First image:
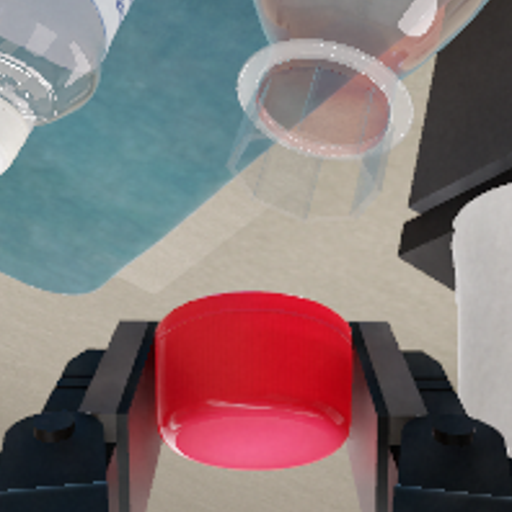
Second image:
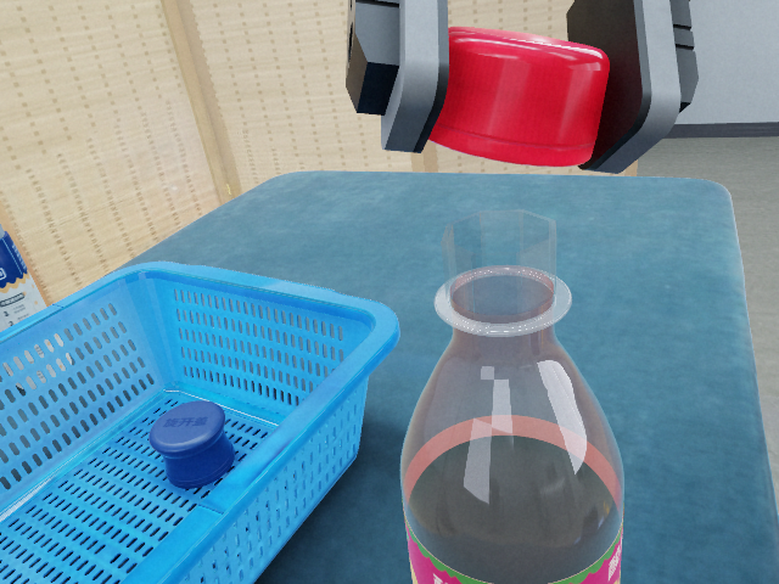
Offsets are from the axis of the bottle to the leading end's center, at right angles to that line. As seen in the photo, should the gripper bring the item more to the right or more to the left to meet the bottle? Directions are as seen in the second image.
It should bring it more to the left.
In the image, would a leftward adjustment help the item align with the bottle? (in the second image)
Yes
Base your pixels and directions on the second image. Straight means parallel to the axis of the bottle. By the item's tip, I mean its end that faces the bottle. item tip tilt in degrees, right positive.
-14
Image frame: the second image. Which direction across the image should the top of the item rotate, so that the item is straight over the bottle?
Left
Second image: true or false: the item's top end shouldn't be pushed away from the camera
true
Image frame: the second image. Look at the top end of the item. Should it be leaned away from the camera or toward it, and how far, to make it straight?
Toward the camera, 4 degrees
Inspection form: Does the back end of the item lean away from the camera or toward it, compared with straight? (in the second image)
The back end leans 4° away from the camera.
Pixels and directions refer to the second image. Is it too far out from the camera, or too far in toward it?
Too far in toward the camera, 13.1 mm.
